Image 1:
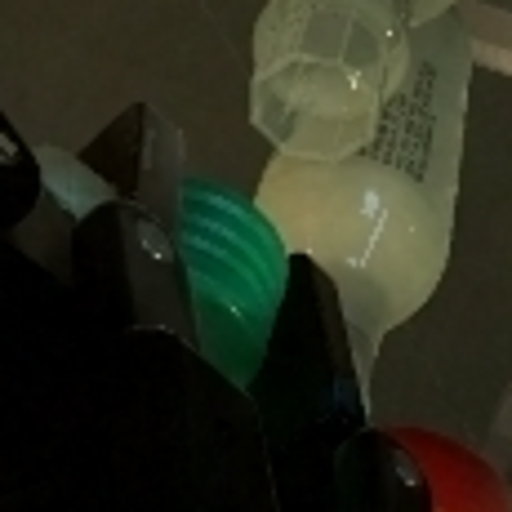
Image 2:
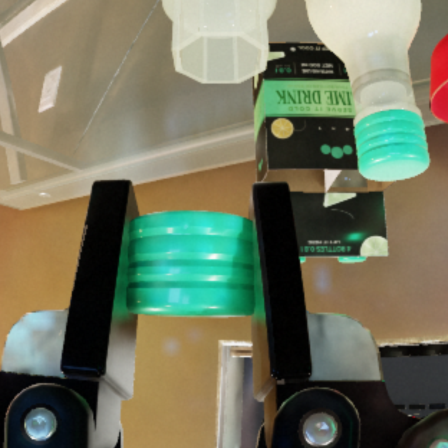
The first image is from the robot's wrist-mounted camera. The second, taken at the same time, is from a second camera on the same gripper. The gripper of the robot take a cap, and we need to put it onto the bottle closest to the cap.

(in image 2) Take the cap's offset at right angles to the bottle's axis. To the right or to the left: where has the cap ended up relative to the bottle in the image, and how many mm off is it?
To the left, 5.2 mm
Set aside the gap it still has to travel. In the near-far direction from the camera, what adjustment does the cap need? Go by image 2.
Move it nearer the camera.
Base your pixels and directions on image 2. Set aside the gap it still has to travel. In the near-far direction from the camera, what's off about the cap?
It's too far from the camera.
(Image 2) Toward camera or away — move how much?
9.3 mm toward the camera.
